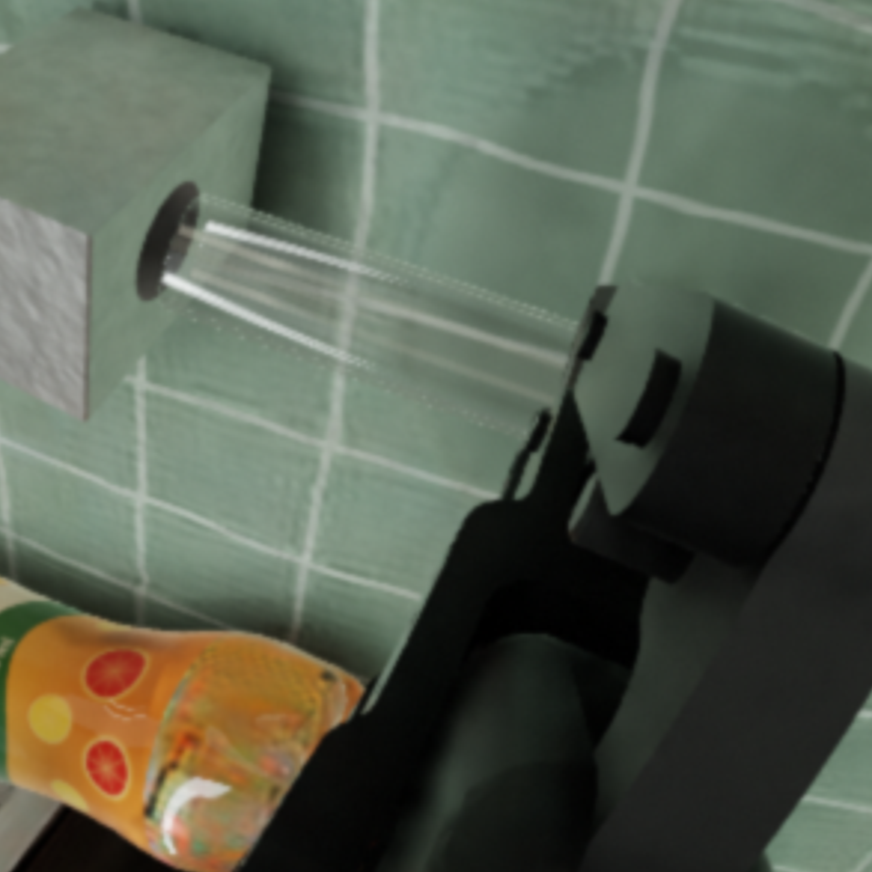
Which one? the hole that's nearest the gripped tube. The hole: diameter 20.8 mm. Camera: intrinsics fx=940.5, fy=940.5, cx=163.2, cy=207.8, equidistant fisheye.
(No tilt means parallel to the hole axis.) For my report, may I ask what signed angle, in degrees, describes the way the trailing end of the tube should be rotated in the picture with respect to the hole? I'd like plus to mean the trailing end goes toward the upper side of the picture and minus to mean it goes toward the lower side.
-2.4°
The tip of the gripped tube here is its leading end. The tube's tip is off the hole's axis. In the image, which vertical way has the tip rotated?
Down
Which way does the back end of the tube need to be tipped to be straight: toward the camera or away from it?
The back end needs to be tipped toward the camera.
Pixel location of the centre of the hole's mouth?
(168, 241)
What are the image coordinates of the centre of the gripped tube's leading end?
(183, 250)
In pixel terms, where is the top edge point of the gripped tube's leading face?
(204, 193)
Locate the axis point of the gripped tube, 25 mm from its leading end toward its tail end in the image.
(327, 302)
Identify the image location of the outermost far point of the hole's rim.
(188, 249)
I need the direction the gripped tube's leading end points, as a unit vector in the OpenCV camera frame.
[-0.91, -0.32, 0.27]
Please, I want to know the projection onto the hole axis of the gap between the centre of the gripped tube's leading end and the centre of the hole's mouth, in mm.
2.0
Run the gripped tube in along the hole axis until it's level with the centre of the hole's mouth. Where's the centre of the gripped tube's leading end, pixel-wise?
(173, 246)
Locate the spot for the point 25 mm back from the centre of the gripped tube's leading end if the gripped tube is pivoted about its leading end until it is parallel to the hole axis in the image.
(323, 308)
